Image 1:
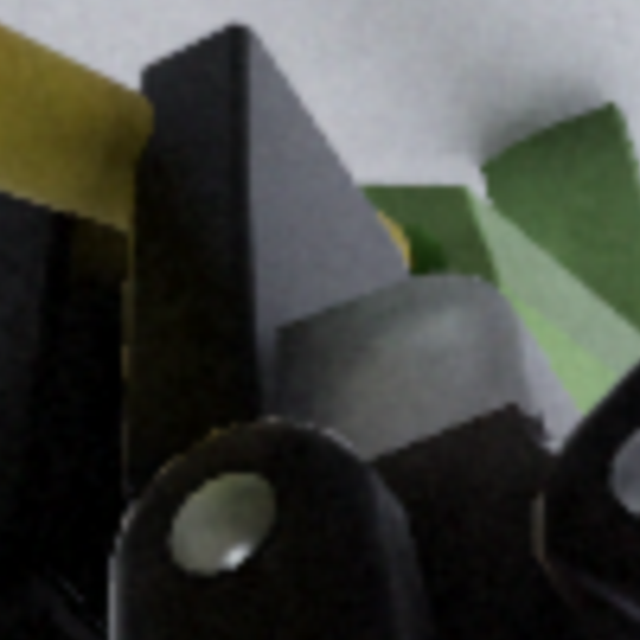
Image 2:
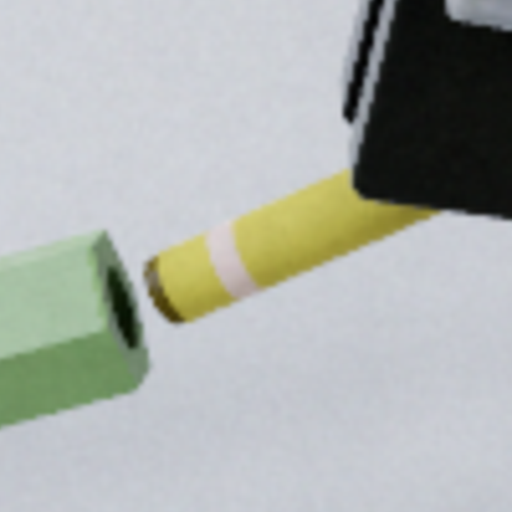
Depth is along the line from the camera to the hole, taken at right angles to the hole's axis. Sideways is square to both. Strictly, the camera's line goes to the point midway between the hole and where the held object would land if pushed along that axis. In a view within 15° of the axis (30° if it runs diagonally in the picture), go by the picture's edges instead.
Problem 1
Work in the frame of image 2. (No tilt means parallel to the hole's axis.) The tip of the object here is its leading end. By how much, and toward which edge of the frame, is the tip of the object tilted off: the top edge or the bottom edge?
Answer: 8° toward the bottom edge
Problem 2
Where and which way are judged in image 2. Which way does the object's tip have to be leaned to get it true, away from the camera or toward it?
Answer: Toward
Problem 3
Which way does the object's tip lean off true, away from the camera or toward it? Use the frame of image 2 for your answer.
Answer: Away
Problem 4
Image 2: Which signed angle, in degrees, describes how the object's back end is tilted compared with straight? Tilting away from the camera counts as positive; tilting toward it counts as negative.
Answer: -10°
